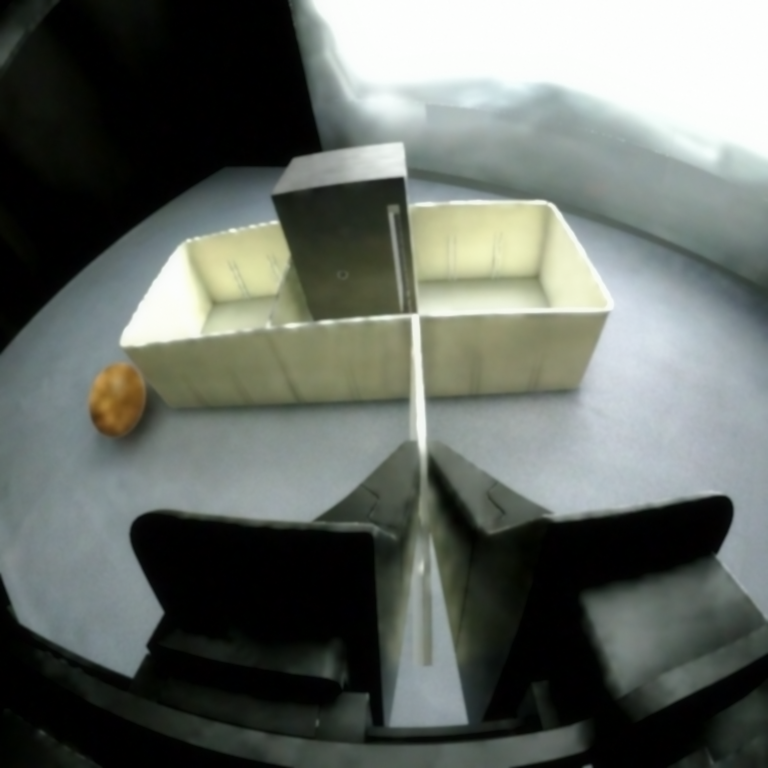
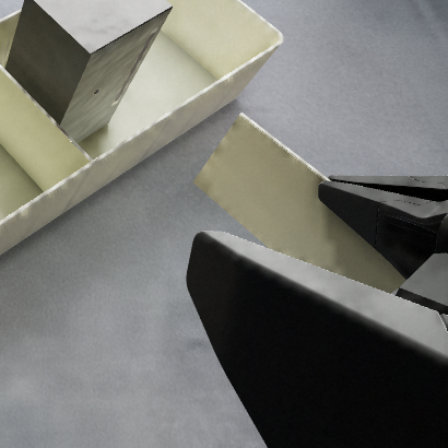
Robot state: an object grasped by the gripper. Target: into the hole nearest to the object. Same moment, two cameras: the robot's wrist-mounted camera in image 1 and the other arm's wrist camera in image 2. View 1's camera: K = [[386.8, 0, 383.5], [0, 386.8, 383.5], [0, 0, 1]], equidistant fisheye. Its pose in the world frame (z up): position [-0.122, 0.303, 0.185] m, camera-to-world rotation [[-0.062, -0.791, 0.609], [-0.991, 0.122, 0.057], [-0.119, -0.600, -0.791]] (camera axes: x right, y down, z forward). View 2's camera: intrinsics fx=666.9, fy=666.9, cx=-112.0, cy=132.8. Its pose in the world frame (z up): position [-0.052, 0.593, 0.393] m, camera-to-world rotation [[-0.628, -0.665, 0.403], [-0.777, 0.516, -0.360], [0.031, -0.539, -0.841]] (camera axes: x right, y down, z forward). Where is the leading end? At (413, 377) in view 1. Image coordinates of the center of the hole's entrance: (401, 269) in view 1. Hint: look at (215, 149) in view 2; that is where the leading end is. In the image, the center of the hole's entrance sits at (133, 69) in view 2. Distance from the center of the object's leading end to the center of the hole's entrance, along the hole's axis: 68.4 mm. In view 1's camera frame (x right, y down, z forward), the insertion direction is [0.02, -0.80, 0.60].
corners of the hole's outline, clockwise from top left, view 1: (388, 212), (398, 212), (410, 315), (402, 316)
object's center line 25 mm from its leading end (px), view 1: (415, 424)
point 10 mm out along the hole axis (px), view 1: (401, 280)
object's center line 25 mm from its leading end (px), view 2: (250, 177)
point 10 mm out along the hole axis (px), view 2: (144, 80)
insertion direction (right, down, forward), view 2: [-0.56, -0.71, 0.43]
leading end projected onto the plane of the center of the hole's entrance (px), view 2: (133, 73)
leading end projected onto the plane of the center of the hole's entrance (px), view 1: (409, 278)

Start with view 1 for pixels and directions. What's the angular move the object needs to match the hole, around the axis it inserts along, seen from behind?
5 degrees counterclockwise

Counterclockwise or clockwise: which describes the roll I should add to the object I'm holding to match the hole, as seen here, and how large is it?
Counterclockwise, 5°.

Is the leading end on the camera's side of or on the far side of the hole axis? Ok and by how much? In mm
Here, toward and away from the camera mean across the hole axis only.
7 mm to the far side

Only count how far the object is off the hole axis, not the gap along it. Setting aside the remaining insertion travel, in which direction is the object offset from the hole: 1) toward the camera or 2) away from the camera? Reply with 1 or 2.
2

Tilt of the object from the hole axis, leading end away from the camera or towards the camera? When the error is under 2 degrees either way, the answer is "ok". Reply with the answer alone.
away

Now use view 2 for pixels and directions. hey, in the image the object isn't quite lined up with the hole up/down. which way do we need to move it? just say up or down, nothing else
up

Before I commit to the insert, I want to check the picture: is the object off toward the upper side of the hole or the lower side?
It's off toward the lower side in the picture.
